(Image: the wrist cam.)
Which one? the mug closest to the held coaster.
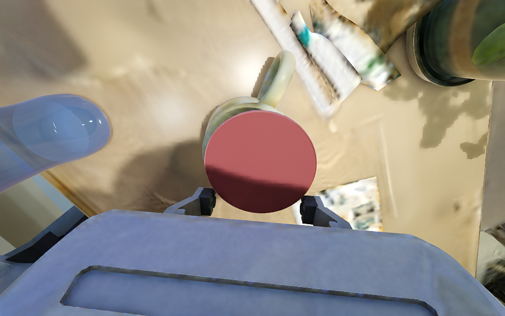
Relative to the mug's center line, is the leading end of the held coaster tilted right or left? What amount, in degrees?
right, 11.6 deg
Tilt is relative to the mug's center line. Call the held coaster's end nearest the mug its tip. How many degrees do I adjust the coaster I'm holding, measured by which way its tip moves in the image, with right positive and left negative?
-11.6°
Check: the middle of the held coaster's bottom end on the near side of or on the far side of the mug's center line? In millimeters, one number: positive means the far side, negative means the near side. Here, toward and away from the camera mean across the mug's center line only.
-3.8
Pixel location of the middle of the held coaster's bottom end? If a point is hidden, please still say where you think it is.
[259, 166]
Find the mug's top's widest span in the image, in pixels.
94 px
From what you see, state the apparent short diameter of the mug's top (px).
86 px
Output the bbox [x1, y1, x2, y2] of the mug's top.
[204, 106, 297, 194]
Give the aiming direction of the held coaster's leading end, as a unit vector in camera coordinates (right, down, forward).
[0.08, -0.38, 0.92]
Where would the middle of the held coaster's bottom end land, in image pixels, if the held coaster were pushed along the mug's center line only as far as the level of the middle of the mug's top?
[253, 151]
